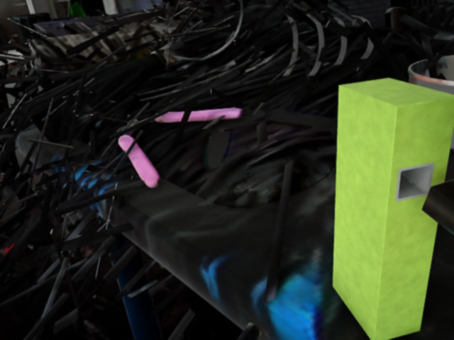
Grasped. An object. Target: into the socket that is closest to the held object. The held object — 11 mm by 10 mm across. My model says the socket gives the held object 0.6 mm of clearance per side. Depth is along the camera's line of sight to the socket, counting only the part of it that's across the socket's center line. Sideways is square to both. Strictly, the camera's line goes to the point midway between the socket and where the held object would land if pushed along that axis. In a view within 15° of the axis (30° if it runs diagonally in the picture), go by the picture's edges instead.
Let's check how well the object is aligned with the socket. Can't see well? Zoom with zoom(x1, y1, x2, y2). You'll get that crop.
zoom(324, 130, 454, 260)
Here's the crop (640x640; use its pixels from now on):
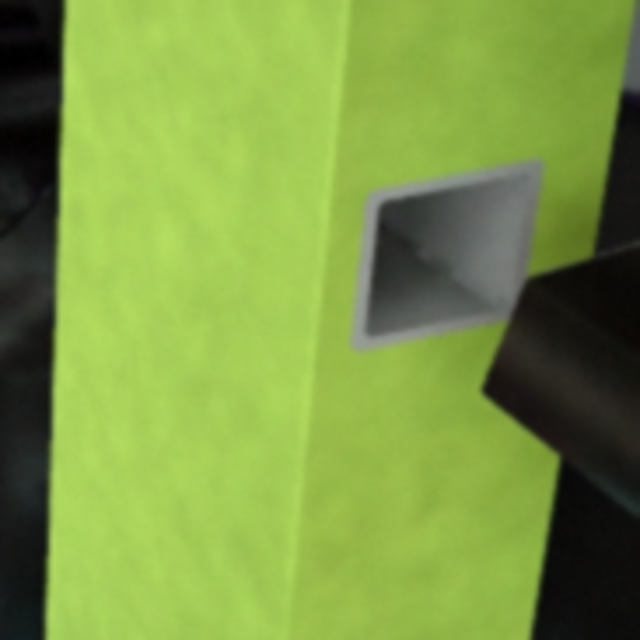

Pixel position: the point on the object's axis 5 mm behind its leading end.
(624, 361)

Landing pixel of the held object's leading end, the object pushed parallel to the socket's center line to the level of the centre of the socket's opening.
(420, 230)

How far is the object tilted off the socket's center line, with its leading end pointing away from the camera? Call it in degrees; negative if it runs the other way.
-15

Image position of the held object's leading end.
(560, 315)

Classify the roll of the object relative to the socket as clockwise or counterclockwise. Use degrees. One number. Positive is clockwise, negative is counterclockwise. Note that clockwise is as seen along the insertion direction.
2

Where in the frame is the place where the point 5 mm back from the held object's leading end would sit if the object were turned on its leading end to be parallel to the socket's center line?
(618, 350)

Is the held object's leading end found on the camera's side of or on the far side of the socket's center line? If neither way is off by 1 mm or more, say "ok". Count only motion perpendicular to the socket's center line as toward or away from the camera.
Camera's side

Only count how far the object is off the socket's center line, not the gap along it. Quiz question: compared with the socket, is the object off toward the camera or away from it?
Toward it

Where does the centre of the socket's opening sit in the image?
(446, 256)

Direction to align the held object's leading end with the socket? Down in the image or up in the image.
Down

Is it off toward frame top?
Yes

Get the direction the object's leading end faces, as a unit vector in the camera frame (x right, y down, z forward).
[-0.38, -0.53, 0.75]

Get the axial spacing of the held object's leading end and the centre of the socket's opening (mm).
14
